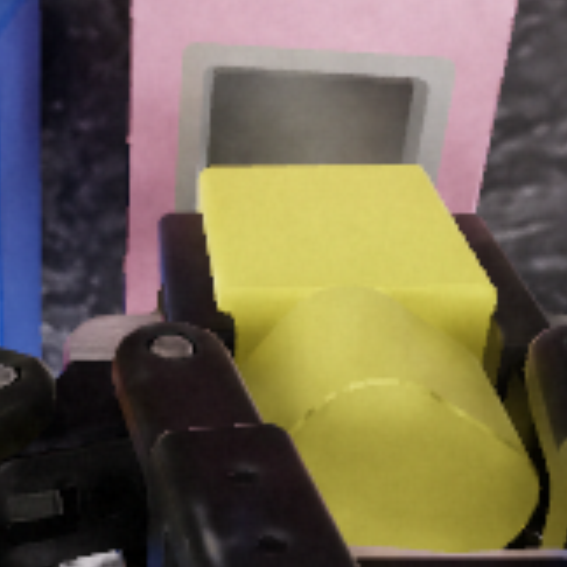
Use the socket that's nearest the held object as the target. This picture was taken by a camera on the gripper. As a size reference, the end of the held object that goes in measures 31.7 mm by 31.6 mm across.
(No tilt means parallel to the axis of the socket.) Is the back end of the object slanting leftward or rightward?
It slants rightward.

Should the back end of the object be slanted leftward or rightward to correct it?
It should be slanted leftward.

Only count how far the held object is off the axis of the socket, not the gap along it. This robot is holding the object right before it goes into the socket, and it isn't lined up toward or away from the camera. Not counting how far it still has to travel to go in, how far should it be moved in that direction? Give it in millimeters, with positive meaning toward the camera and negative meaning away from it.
+1 mm

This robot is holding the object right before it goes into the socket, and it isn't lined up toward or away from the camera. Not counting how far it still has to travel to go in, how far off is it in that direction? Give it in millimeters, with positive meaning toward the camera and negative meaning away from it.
-1 mm

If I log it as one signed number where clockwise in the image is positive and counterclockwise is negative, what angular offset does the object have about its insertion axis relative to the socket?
-2°

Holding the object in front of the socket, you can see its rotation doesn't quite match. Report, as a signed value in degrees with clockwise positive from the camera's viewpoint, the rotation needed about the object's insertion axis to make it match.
+2 degrees

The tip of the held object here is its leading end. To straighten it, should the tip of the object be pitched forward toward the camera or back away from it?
The tip should be pitched forward toward the camera.
